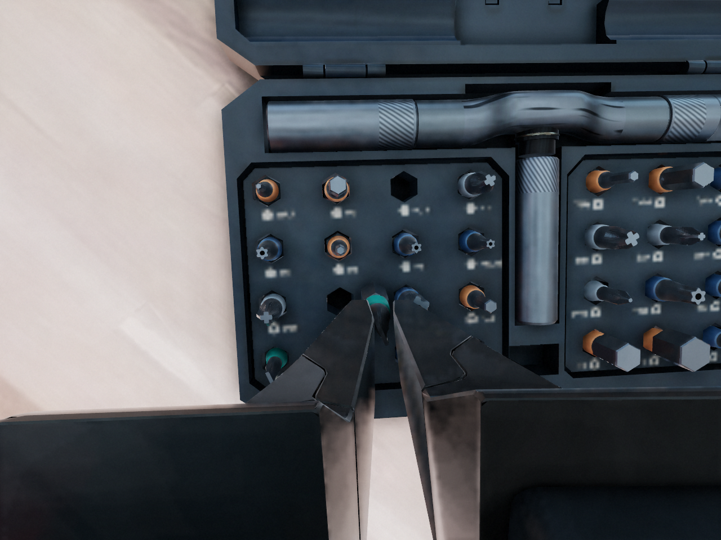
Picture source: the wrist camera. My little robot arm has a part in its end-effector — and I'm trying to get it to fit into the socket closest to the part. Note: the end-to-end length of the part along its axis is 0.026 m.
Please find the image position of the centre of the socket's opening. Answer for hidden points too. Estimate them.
(340, 302)

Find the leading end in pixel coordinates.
(372, 294)

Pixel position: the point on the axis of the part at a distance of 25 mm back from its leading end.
(381, 332)

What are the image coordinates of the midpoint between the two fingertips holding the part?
(377, 326)

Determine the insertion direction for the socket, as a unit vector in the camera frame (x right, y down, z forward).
[-0.08, -0.10, 0.99]

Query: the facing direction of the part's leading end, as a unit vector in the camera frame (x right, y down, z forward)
[-0.05, -0.27, 0.96]

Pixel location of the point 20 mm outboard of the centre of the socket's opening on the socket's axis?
(343, 317)

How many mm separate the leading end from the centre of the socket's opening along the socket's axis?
Unclear when looking along the axis: about 0 to 7 mm. A look from the side would help.

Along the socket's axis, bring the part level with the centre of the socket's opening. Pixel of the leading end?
(372, 293)

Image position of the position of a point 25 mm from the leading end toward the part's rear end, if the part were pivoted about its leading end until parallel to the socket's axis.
(385, 313)

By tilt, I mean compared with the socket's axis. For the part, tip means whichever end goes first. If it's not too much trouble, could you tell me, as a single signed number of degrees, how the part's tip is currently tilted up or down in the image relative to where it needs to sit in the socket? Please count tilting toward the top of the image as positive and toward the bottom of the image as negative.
+10°

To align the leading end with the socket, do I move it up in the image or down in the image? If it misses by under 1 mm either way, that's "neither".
Down

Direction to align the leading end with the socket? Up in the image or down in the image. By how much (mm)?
Down, 2 mm

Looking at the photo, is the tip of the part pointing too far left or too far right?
It's pointing too far right.
